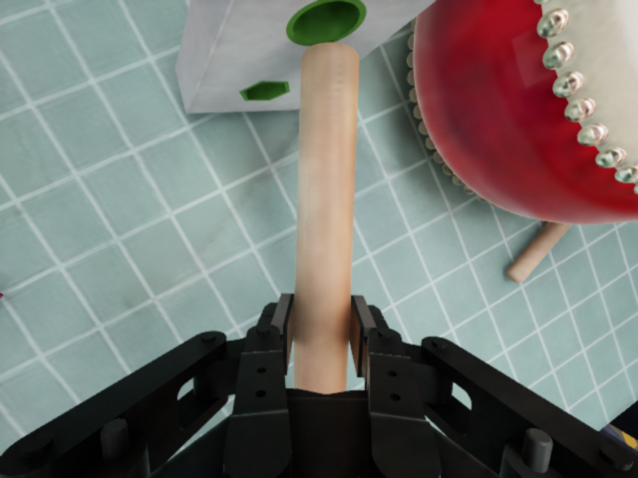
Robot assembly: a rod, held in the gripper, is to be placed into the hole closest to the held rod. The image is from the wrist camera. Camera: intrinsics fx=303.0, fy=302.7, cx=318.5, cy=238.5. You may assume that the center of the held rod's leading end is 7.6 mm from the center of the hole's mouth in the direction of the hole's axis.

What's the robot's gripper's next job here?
Tilt the rod's rear end 13° right, pivoting on its leading end. Move the rod 7.3 mm to the near side. Then slide it straight in.

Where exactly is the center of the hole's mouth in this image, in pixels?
(326, 24)

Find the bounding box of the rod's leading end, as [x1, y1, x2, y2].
[302, 39, 358, 63]

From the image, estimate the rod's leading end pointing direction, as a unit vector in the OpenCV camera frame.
[0.03, -0.98, -0.18]

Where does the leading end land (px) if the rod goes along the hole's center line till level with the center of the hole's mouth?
(326, 33)

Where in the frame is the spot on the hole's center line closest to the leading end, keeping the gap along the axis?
(329, 44)

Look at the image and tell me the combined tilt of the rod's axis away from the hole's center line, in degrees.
13°
